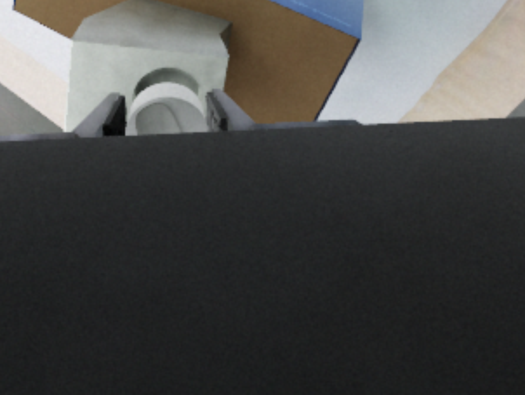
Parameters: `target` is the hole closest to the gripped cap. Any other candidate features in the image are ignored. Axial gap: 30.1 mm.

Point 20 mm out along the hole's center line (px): (168, 120)
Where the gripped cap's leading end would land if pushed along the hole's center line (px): (165, 86)
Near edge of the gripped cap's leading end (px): (165, 82)
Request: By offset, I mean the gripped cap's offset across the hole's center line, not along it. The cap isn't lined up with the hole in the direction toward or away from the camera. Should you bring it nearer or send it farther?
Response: Farther
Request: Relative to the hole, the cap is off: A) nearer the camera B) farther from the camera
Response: A
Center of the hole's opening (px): (167, 99)
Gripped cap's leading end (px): (166, 117)
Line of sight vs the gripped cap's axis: 27.0 deg
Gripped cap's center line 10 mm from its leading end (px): (166, 128)
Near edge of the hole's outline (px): (166, 67)
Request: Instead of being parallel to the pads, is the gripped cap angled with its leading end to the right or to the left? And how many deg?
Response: 0.0 deg
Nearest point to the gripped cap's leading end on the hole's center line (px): (168, 132)
